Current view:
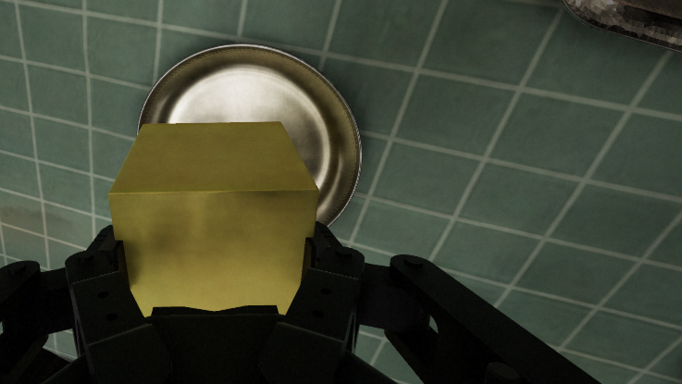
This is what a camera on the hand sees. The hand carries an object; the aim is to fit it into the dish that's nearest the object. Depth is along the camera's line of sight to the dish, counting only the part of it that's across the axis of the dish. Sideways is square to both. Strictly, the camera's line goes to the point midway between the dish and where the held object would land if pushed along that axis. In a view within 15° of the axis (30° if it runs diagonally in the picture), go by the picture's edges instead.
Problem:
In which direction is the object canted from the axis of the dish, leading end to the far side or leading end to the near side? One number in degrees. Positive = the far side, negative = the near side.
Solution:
6
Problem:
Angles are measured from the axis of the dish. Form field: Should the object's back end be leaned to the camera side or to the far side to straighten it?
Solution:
The back end should be leaned 6° to the far side.
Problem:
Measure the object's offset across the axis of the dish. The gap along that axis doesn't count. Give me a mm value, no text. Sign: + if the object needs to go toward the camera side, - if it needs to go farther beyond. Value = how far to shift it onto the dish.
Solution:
5.8
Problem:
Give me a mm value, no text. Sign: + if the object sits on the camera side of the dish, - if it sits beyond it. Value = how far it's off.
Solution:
-5.8
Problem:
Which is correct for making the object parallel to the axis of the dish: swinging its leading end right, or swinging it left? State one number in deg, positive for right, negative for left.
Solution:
14
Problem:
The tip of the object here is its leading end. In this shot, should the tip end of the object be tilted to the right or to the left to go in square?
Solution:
It should be tilted to the right.
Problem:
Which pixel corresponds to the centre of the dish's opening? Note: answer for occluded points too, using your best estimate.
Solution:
(239, 160)
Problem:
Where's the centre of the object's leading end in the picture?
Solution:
(212, 182)
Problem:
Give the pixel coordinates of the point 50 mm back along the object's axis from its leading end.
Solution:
(213, 240)
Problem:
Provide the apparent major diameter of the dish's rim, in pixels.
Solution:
220 px
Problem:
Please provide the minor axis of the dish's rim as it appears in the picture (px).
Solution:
196 px
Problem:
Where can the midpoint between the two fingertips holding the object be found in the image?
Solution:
(214, 233)
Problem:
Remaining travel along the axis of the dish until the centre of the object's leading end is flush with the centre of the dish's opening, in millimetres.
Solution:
27.3 mm
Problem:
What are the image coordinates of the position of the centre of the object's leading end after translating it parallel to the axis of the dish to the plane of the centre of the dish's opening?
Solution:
(222, 161)
